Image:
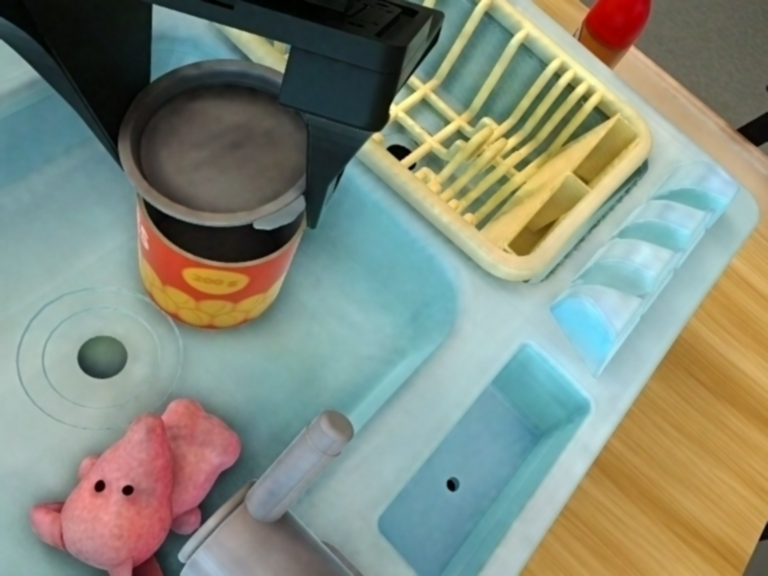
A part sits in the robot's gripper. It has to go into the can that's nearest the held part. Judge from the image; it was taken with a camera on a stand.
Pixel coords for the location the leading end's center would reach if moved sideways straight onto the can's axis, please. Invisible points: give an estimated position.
(235, 149)

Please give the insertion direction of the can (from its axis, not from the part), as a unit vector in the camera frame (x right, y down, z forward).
[-0.30, 0.46, 0.84]

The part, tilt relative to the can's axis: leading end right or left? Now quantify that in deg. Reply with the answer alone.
right, 12°

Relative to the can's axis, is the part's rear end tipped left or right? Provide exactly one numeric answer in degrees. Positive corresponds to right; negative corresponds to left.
-12

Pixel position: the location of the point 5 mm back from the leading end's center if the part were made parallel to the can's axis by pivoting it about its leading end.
(229, 142)

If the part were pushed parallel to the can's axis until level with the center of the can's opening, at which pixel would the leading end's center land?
(219, 195)

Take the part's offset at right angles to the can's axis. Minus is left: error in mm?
-2.5 mm

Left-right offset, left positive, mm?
2.5 mm

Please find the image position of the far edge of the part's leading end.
(239, 85)

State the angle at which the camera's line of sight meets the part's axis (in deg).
37°

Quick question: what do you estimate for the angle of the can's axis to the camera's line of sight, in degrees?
36°

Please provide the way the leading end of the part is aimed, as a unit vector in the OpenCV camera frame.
[-0.10, 0.44, 0.89]

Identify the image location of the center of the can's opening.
(226, 193)

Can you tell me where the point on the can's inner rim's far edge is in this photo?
(238, 131)

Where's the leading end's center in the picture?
(227, 151)

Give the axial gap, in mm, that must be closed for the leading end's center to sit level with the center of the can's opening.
25.8 mm

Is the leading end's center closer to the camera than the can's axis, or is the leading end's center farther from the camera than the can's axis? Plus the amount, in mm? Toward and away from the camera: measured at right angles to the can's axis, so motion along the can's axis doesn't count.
closer, 1.9 mm

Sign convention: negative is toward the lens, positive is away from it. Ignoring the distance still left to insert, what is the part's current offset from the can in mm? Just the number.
-1.9

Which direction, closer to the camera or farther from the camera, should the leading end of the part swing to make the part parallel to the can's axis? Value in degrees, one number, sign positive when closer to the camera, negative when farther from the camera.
3

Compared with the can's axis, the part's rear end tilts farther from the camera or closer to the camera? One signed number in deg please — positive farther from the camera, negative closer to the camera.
-3

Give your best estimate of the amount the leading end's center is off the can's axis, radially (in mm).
3.1 mm
